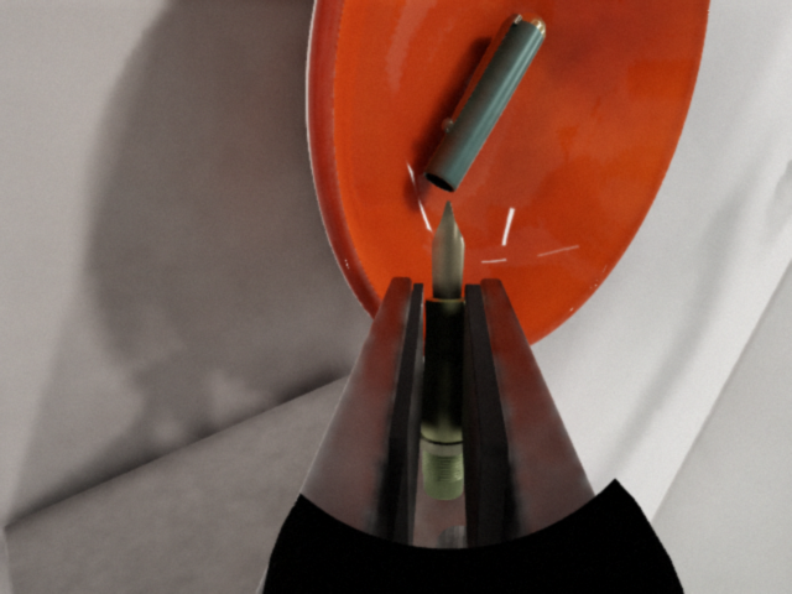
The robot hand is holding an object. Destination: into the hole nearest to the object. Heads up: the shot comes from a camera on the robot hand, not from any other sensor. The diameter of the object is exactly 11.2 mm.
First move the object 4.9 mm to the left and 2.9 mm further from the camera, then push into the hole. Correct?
Not yet. That move goes the wrong way. Swing the object's back end 2.6° to the right and 19.6° nearer to the camera, pivoting on its leading end. Shift the object 4.9 mm to the right and 2.9 mm further from the camera. Then push it straight in.
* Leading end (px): (443, 490)
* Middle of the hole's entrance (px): (461, 546)
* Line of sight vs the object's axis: 61.7°
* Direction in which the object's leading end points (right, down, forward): [-0.01, 0.99, 0.14]
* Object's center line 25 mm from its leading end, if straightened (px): (448, 397)
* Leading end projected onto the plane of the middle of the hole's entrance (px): (439, 555)
